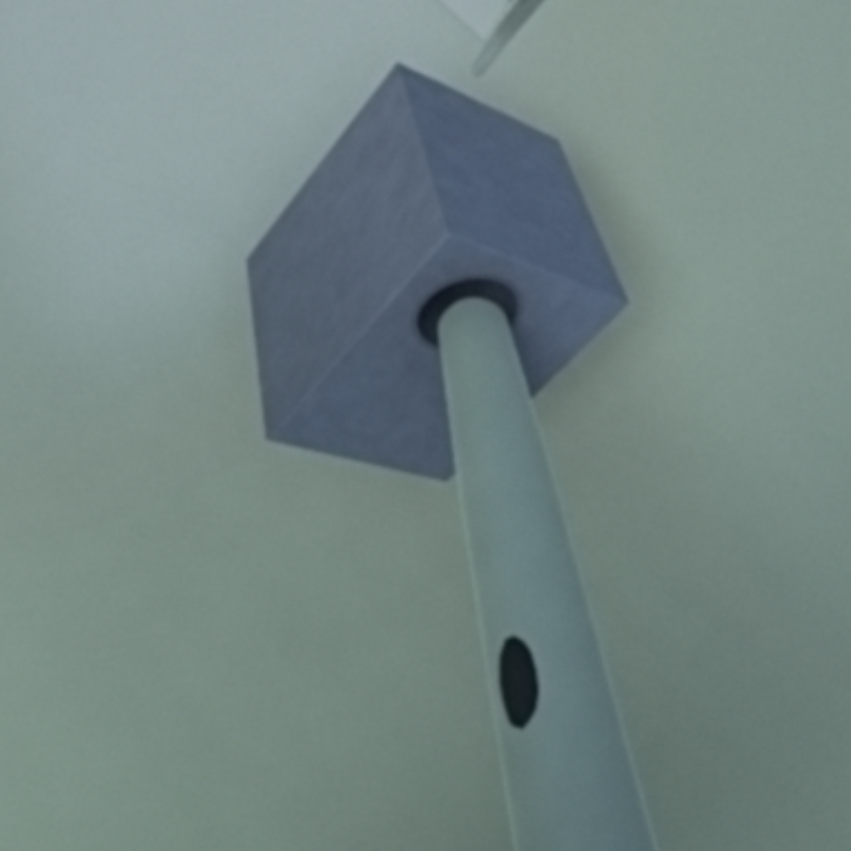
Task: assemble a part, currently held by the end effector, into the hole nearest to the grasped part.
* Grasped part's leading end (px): [470, 319]
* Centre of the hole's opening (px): [467, 314]
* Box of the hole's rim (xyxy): [416, 278, 518, 349]
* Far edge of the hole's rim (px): [477, 346]
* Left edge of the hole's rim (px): [417, 329]
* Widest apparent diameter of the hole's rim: 104 px
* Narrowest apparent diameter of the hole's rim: 67 px
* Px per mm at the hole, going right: 6.7
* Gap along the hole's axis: 3 mm
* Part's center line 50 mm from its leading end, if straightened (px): [565, 640]
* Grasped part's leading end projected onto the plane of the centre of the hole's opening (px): [466, 305]
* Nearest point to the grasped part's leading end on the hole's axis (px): [471, 328]
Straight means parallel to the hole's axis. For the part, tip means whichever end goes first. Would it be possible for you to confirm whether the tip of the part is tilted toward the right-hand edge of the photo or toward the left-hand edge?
It is tilted toward the right-hand edge.
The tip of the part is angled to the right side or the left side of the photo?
It is angled to the right side.
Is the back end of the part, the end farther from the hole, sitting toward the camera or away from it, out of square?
Toward the camera
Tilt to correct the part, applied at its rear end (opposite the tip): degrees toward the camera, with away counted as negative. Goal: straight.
-13°
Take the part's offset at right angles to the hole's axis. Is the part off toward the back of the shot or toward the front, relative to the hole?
Toward the front
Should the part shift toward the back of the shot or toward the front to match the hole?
Toward the back
